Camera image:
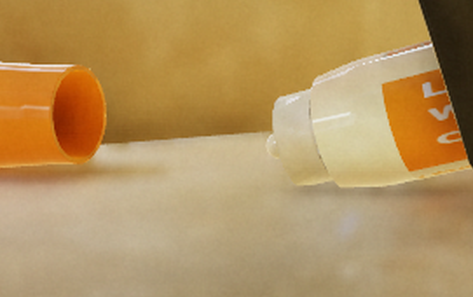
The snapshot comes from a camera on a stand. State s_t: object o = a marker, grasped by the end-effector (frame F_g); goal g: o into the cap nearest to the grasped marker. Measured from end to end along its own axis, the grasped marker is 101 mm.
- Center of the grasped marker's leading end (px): (267, 147)
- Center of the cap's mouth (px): (79, 114)
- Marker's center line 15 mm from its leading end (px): (368, 123)
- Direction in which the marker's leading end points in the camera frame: [-0.90, 0.25, 0.37]
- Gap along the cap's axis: 32.9 mm
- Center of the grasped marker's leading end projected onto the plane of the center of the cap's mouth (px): (69, 146)
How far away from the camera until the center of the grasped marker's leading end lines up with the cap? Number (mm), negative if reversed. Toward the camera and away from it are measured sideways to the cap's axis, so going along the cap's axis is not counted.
+2.7
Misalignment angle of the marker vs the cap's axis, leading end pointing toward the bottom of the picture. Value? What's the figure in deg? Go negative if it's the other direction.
+13
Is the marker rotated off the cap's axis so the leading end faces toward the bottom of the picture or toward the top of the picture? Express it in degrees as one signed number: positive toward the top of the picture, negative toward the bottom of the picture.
-13
